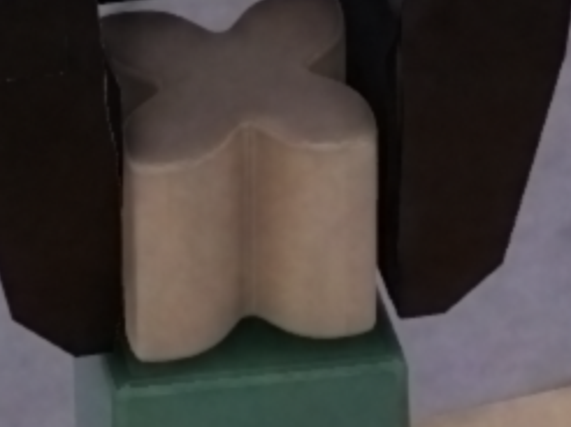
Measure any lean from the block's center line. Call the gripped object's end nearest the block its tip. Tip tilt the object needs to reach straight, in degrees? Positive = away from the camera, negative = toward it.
-10°
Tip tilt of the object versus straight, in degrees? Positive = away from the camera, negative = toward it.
+10°
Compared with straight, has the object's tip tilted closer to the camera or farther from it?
Farther from the camera.
